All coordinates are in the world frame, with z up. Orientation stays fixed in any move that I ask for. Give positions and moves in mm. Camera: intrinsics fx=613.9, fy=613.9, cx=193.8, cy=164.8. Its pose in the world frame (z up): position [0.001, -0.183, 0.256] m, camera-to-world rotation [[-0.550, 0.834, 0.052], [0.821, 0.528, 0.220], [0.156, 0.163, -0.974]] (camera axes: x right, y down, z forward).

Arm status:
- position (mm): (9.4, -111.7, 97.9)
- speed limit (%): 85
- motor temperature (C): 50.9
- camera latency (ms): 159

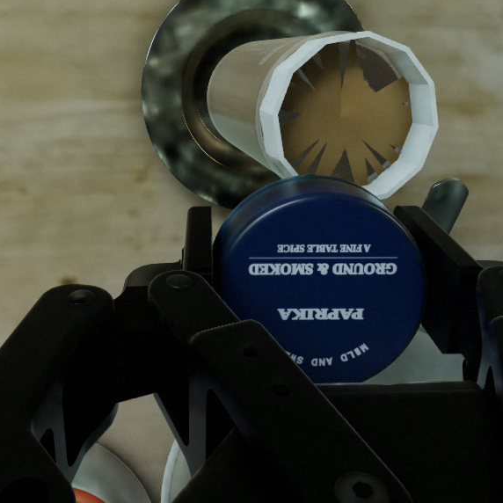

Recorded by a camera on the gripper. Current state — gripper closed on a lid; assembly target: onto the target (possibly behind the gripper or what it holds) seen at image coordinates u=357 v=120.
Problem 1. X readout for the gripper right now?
9.4
